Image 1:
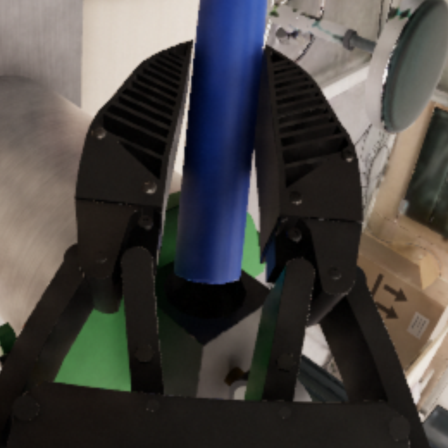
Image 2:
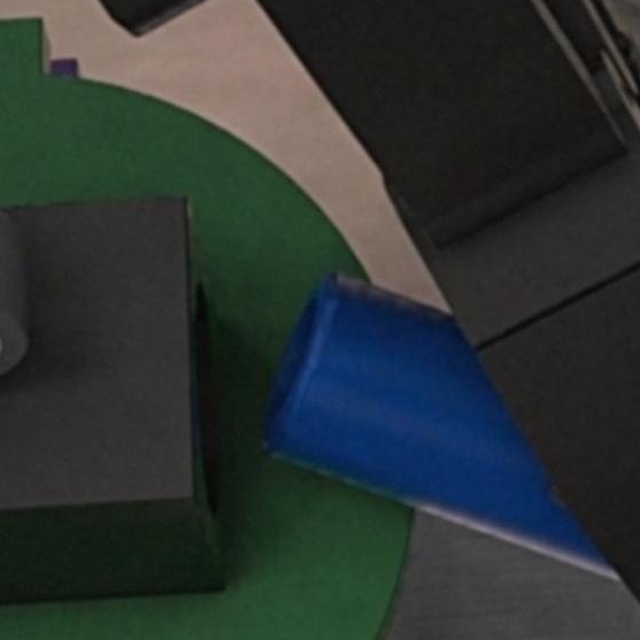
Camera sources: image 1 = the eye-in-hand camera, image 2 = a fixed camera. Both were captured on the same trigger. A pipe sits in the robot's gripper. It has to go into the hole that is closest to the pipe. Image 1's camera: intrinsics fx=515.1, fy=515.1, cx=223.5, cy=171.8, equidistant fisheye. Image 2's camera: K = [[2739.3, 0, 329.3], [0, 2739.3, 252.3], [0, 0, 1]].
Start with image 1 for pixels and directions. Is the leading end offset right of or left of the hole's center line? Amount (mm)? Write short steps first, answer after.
Leading end at [206, 274], hole at [205, 289]
Gap along the axis ≈ 11.0 mm
Pushed straight in, it lands at [203, 297]
Its miss has a component of 0.6 px left
Scale that way ≈ 2.82 px/mm
Offset = 0.6 / 2.82 = 0.2 mm
Answer: left, 0.2 mm
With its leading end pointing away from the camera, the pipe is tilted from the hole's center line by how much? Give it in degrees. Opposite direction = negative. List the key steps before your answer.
If it were straight, the pipe would be seen about 48° from end-on
It's seen about 74° from end-on
Its back end leans 74 - 48 = 26° away from the camera, so its leading end points towards the camera
Answer: -26
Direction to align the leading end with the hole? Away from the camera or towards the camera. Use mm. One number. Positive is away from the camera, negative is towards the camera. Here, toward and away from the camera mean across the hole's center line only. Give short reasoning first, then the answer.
Image 1: leading end at [206, 274], hole at [205, 289]
Image 2: leading end at [293, 359], hole at [206, 399]
Let g be the gap along the axis, d the offset away from image 1's camera, and s the offset to the right in image 1
s ≈ -0.2 mm
In image 1 it looks 4.9 mm out along the axis: 0.72 g + 0.69 d = 4.9
In image 2 it looks -4.3 mm across the axis (down is positive): 0.94 d + 0.35 s = -4.3
Solving: g = 11.1 mm, d = -4.5 mm
Answer: 4.5
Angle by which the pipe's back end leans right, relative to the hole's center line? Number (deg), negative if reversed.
-3
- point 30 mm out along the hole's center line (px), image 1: [214, 222]
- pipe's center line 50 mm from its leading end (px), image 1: [220, 126]
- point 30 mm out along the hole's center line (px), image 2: [451, 384]
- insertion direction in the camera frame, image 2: [-1.00, 0.07, 0.04]
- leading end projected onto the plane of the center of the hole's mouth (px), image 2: [203, 365]
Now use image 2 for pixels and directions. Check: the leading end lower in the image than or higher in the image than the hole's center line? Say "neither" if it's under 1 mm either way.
higher
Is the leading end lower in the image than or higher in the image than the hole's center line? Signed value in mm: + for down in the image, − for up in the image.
-4.3
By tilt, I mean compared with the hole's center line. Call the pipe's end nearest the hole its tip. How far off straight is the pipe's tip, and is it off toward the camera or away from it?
12°, toward the camera
